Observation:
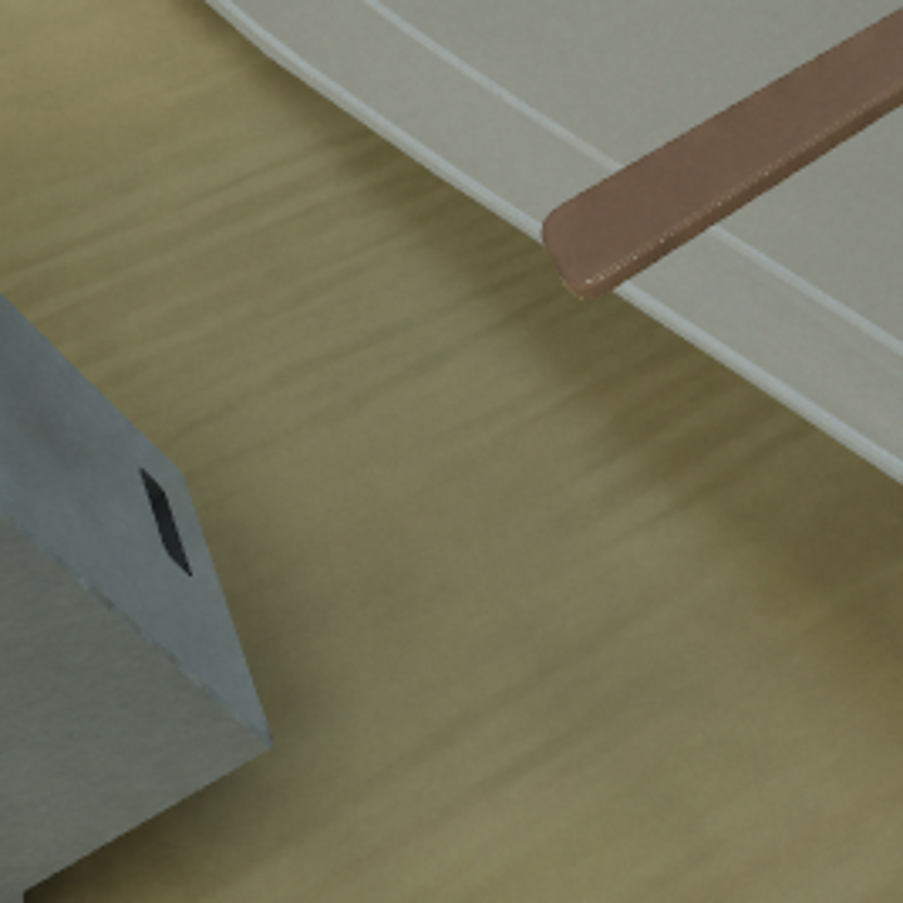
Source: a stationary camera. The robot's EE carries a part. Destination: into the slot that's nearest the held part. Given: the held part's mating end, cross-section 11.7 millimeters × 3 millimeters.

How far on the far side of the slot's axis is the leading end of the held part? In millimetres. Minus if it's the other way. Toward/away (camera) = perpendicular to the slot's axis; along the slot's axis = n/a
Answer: -2.0

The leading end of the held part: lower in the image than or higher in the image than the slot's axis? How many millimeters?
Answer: Higher, 0.5 mm

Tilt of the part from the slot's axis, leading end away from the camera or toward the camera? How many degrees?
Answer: 0°
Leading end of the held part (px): (554, 265)
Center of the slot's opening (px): (165, 521)
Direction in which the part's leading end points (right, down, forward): [-0.83, 0.46, 0.33]
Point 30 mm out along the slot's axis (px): (396, 373)
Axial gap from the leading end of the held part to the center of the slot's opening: 49.4 mm
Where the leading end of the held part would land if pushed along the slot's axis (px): (158, 519)
